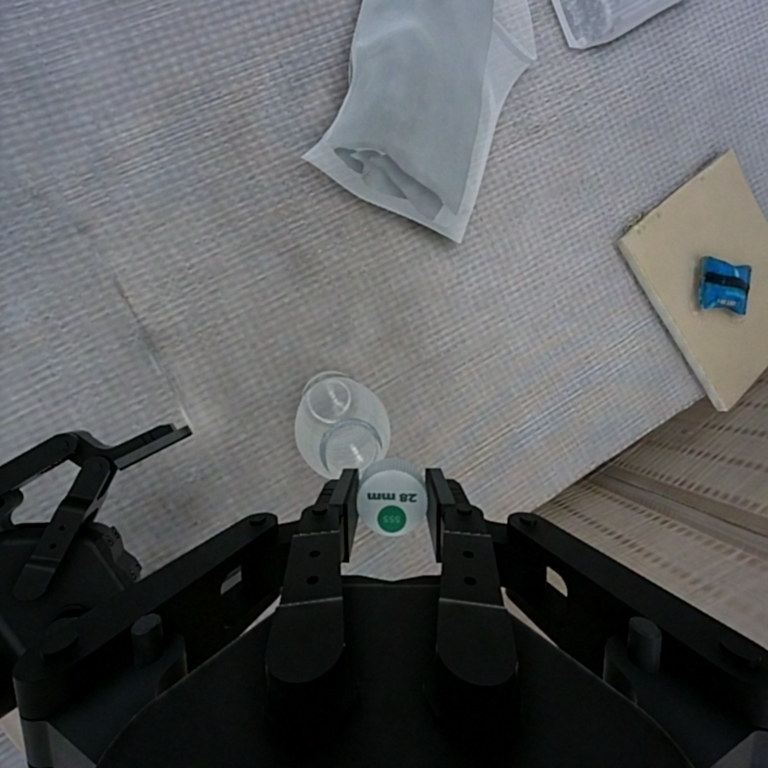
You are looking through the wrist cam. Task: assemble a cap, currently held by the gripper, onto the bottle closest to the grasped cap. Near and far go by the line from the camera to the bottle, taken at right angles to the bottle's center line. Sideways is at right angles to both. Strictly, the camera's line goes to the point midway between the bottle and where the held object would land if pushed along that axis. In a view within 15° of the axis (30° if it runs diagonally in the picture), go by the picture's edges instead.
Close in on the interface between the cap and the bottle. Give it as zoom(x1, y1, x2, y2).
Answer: zoom(300, 410, 480, 590)
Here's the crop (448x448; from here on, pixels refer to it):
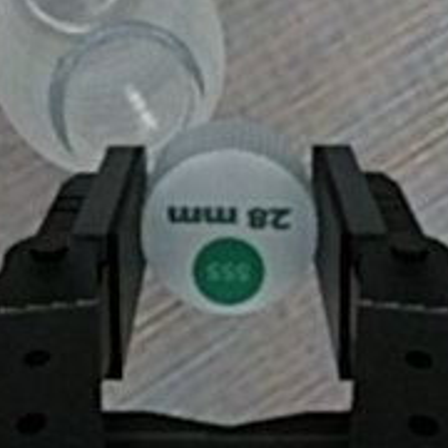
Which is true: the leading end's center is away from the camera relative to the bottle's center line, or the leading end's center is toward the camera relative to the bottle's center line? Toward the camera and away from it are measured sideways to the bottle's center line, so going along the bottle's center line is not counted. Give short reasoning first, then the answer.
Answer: Leading end at x=229, y=199, bottle at x=137, y=120
Gap along the axis ≈ 5.7 mm
Pushed straight on, it lands at x=222, y=188
Its miss has a component of 102.5 px away from the camera
Scale that way ≈ 5.08 px/mm
Offset = 102.5 / 5.08 = 20.2 mm
So: Away
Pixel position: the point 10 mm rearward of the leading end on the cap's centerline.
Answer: x=229, y=223
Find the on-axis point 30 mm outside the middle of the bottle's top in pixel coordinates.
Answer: x=161, y=173
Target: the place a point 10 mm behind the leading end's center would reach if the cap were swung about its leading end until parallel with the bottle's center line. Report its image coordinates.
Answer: x=242, y=219
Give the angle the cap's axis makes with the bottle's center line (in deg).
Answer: 14°
